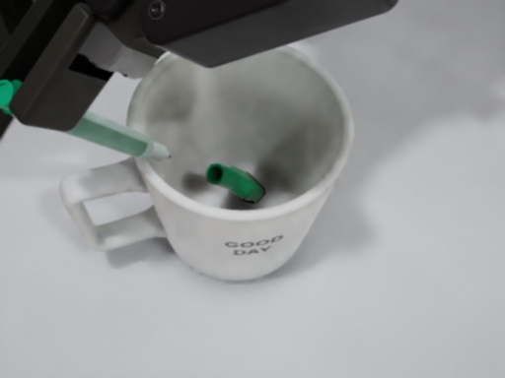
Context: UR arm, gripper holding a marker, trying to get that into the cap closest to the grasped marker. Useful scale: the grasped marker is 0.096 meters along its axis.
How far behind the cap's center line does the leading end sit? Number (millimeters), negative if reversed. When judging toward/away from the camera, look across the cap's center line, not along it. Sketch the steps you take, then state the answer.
Leading end at [170, 156], cap at [215, 173]
Gap along the axis ≈ 34.3 mm
Pushed straight in, it lands at [204, 170]
Its miss has a component of 11.3 px away from the viewer
Scale that way ≈ 1.9 px/mm
Offset = 11.3 / 1.9 = 5.9 mm
Answer: +5.9
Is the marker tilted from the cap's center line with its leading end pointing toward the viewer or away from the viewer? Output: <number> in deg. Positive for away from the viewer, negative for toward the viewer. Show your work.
Leading end at [170, 156]
50 mm back along its center line: [100, 130]
If it were straight, that would be at [101, 130]
The difference has a component of 1.2 px away from the viewer
At about 2.36 px/mm, that's 1.2 / 2.36 = 0.5 mm
Its tail end leans asin(0.5 / 50) = 1° that way, so its leading end points toward the viewer
Answer: -1
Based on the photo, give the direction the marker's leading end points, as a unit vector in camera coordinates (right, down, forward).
[0.37, 0.13, 0.92]
